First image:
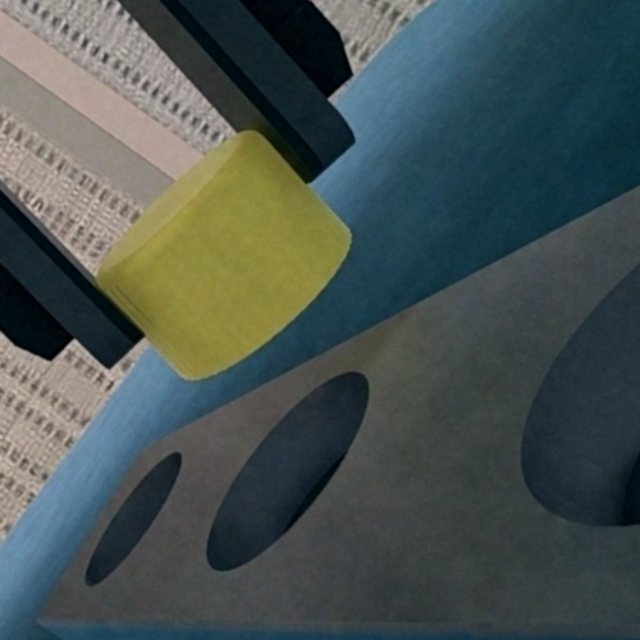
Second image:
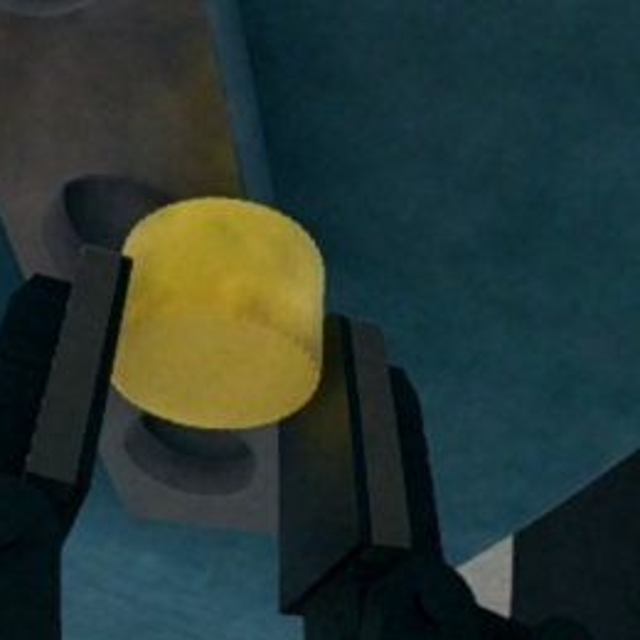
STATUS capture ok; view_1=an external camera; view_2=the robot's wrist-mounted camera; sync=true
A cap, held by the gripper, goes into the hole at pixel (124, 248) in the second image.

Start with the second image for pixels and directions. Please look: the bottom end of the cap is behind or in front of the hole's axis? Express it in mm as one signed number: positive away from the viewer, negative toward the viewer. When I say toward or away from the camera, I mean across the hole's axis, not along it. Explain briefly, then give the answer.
The second image: leading end at [222, 268], hole at [124, 248]
The first image: leading end at [262, 305], hole at [282, 470]
Let g be the gap along the axis, d the offset away from the second image's camera, and s the offset to the right in the second image
s ≈ 15.7 mm
In the second image it looks -4.1 mm out along the axis: 0.7 g + 0.71 d - 0.06 s = -4.1
In the first image it looks 16.0 mm out along the axis: 0.95 g - 0.31 d - 0.03 s = 16.0
Solving: g = 12.0 mm, d = -16.3 mm
Final answer: -16.3

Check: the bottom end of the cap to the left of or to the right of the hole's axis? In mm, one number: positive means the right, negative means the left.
15.7

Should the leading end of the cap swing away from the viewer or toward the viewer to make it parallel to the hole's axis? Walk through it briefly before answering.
Leading end at [222, 268]
10 mm back along its center line: [216, 322]
If it were straight, that would be at [206, 313]
The difference has a component of 4.5 px away from the viewer
At about 4.92 px/mm, that's 4.5 / 4.92 = 0.9 mm
Its rear end leans asin(0.9 / 10) = 5° that way, so its leading end points toward the viewer
Final answer: away

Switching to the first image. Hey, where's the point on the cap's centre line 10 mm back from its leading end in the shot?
[215, 255]

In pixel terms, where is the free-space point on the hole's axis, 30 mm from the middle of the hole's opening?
[93, 338]

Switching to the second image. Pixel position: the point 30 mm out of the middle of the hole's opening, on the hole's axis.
[59, 374]

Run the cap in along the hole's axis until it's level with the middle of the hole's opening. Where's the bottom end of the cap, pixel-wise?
[239, 219]

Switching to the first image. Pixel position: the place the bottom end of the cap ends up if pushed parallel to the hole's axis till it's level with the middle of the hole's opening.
[330, 353]

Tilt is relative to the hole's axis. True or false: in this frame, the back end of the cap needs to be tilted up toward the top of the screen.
False

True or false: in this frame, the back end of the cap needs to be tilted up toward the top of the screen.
False
